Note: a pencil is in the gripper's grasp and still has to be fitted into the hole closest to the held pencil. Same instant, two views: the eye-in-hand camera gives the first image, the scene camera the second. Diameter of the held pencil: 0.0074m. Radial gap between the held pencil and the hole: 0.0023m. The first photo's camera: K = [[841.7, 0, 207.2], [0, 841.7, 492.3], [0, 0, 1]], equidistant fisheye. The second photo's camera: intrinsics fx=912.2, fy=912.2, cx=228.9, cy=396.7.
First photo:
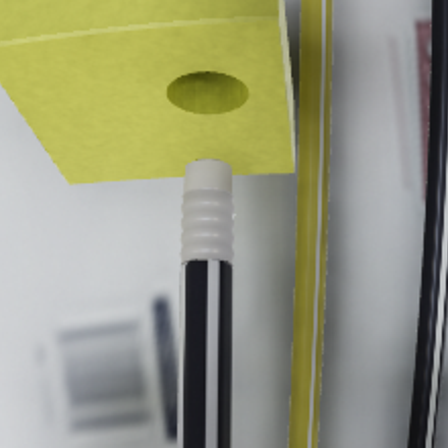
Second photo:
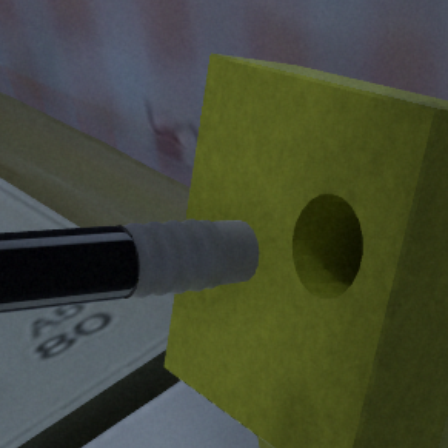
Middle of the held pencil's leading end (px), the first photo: [208, 164]
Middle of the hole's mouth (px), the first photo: [207, 93]
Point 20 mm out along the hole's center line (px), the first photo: [204, 215]
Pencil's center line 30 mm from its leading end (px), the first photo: [205, 372]
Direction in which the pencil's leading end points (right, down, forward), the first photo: [0.01, -1.00, 0.03]
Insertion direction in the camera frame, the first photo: [0.02, -1.00, 0.09]
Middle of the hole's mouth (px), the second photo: [325, 246]
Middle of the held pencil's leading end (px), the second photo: [245, 250]
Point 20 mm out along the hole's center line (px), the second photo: [181, 248]
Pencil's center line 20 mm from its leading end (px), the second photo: [77, 266]
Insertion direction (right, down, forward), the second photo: [0.80, -0.10, 0.59]
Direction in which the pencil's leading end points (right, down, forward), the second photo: [0.81, -0.16, 0.56]
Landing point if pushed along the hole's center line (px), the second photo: [327, 249]
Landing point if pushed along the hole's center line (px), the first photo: [209, 94]

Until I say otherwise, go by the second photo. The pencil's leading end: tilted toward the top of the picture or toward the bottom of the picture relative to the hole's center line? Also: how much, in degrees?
Up, 4°

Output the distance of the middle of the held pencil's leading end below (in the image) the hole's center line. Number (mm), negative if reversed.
0

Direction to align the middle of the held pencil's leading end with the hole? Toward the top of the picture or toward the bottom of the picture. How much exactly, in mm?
0 mm

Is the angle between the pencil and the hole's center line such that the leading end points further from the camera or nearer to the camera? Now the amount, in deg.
Nearer, 1°
